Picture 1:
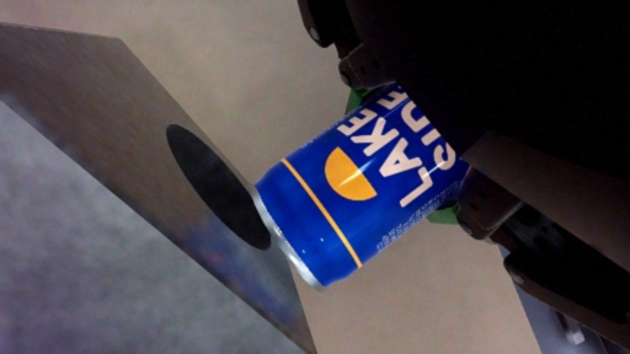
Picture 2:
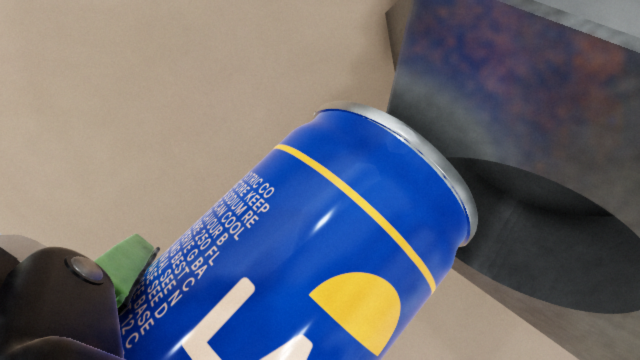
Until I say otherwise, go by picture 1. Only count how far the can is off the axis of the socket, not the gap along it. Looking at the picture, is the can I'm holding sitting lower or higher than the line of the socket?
lower

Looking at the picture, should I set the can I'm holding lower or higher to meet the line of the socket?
higher

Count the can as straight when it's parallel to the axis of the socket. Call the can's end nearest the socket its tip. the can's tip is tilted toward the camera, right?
yes

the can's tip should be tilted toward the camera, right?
no

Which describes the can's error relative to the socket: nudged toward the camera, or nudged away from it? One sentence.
It's nudged away from the camera.
